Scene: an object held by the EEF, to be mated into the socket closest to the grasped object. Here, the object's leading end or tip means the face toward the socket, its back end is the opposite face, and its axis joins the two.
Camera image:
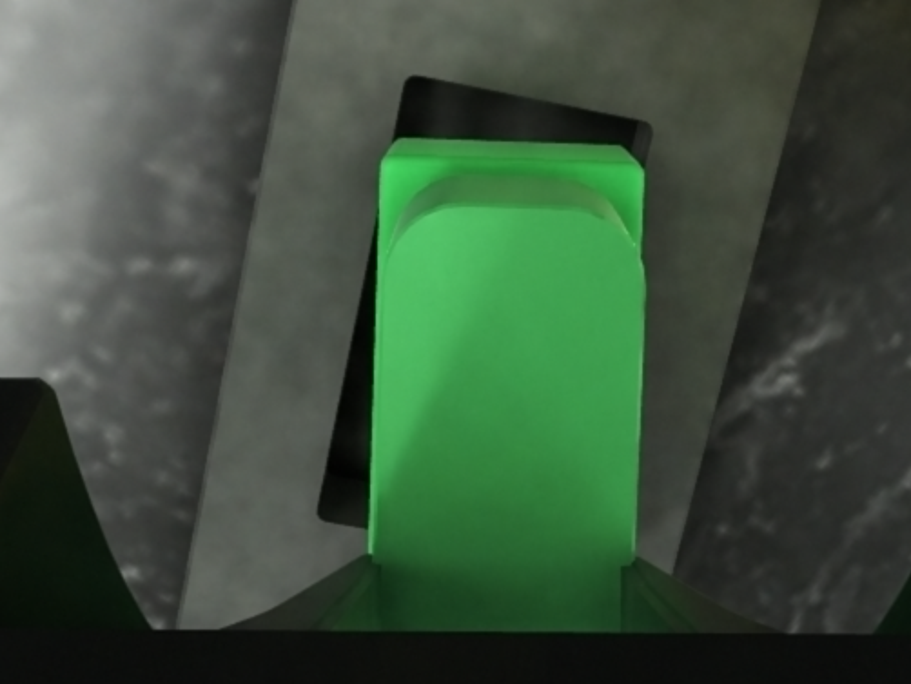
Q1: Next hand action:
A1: Swing the object's back end 9° away from the viewer, pivoting on its leading end. Turn it 10° clockwise, as seen from its back end. Move the object 2.5 mm to the left and 4.6 mm toward the viewer. Then guide it straight in.
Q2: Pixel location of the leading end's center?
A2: (501, 376)
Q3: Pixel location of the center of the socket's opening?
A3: (480, 326)
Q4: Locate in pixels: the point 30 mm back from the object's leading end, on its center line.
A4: (505, 455)
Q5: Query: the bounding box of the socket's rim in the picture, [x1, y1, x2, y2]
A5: [314, 73, 655, 561]
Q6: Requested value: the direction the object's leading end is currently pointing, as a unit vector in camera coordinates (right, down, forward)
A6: [-0.02, -0.05, 1.00]
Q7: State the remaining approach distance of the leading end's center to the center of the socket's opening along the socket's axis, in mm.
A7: 6.1 mm
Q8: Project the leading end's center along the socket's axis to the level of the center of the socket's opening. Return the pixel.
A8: (500, 357)
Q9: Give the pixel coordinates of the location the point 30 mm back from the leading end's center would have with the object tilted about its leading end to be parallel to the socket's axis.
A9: (507, 493)
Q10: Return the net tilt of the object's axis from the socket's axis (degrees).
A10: 9°
